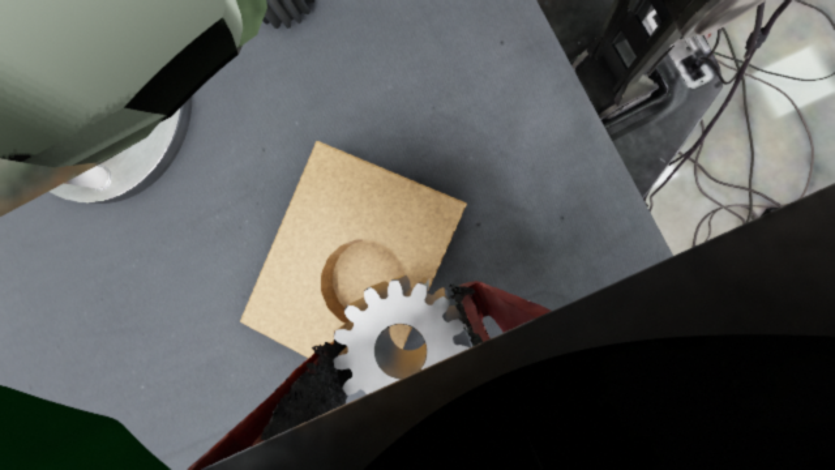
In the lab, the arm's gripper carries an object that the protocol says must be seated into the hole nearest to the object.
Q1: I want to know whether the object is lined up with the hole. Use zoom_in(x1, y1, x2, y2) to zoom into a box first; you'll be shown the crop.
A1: zoom_in(230, 130, 570, 470)
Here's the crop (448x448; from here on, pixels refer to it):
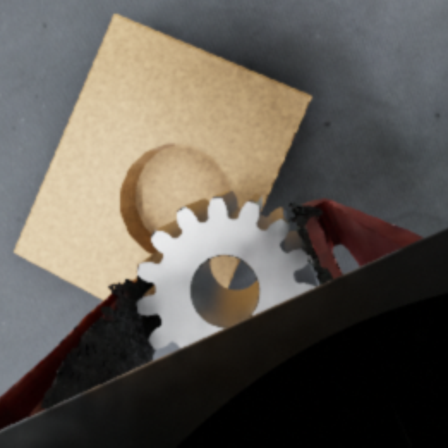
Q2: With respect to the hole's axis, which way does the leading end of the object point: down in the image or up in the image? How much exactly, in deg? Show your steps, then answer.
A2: Leading end at [236, 262]
20 mm back along its center line: [227, 283]
If it were straight, that would be at [224, 289]
The difference has a component of 5.7 px up in the image
At about 4.21 px/mm, that's 5.7 / 4.21 = 1.4 mm
Its rear end leans asin(1.4 / 20) = 4° that way, so its leading end points down in the image
Answer: Down, 4°
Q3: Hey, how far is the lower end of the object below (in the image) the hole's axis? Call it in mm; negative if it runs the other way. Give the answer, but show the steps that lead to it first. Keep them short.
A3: Leading end at [236, 262], hole at [174, 201]
Gap along the axis ≈ 32.1 mm
Pushed straight in, it lands at [248, 236]
Its miss has a component of 32.6 px down in the image
Scale that way ≈ 2.59 px/mm
Offset = 32.6 / 2.59 = 12.6 mm
Answer: 12.6
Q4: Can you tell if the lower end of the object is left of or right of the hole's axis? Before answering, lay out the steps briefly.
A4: Leading end at [236, 262], hole at [174, 201]
Gap along the axis ≈ 32.1 mm
Pushed straight in, it lands at [248, 236]
Its miss has a component of 73.9 px right
Scale that way ≈ 2.52 px/mm
Offset = 73.9 / 2.52 = 29.3 mm
Answer: Right
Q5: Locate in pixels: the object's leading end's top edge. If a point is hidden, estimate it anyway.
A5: [236, 190]
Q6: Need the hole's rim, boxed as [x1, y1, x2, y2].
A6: [120, 143, 232, 259]
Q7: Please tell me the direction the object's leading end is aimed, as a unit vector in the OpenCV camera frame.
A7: [0.07, 0.09, 0.99]
